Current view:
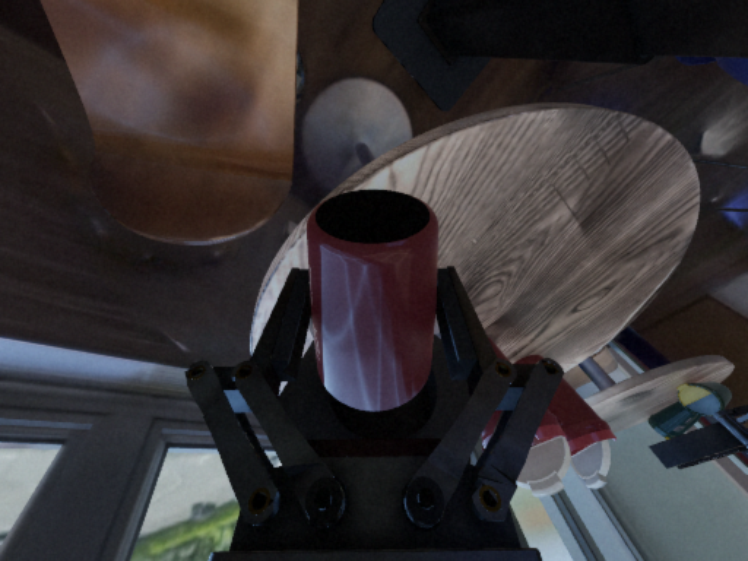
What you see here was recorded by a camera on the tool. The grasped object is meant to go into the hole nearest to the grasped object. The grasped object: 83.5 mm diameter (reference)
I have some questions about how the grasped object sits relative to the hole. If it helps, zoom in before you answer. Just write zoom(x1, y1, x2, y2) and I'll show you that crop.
zoom(210, 181, 590, 561)
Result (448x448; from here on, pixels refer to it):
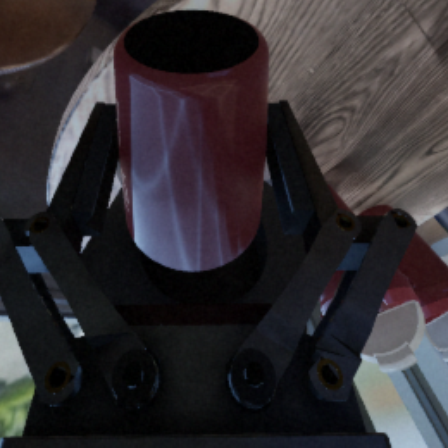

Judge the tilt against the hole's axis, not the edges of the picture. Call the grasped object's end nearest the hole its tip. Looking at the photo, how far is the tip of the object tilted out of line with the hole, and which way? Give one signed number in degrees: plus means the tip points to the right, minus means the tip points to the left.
3°

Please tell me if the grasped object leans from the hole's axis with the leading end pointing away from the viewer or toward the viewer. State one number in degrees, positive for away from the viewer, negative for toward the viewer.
1

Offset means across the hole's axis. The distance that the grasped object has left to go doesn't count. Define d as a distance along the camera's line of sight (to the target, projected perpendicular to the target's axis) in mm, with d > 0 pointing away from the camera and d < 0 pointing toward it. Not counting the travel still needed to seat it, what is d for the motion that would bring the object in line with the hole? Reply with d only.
-6.6
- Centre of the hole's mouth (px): (202, 235)
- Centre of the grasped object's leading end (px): (193, 202)
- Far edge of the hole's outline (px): (207, 183)
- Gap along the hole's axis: 26.8 mm
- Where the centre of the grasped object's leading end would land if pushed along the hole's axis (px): (191, 225)
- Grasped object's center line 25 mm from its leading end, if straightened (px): (195, 177)
